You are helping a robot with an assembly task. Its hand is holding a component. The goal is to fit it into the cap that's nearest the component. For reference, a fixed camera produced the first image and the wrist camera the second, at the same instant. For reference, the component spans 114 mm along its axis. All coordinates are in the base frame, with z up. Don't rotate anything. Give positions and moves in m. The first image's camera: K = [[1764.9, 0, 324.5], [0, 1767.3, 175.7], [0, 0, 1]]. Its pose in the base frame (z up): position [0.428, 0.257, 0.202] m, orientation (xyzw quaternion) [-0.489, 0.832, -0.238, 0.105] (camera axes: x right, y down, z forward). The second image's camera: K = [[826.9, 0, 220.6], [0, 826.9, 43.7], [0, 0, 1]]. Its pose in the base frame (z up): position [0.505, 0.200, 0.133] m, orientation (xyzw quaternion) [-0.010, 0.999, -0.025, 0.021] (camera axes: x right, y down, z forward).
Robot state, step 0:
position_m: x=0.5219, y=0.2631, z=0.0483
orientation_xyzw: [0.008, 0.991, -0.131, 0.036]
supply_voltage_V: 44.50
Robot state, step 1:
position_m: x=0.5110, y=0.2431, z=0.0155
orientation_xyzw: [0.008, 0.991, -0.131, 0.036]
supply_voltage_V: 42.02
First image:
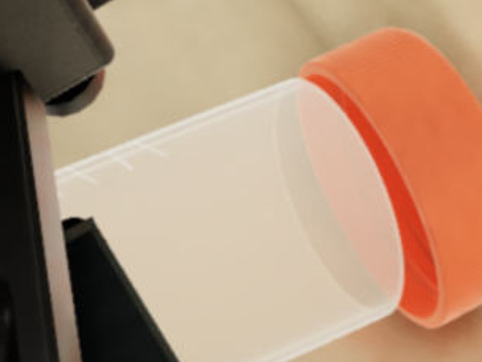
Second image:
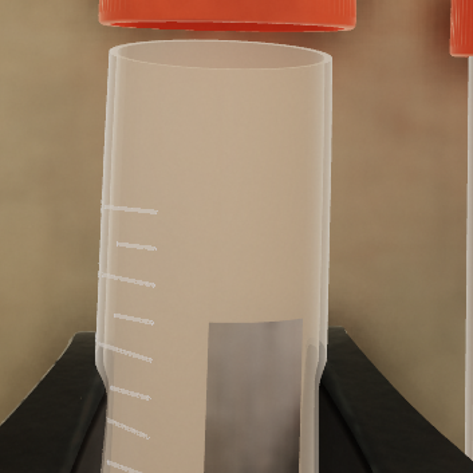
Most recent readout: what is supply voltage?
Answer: 42.02 V
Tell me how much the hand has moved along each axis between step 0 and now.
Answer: x=-0.0109, y=-0.0200, z=-0.0328
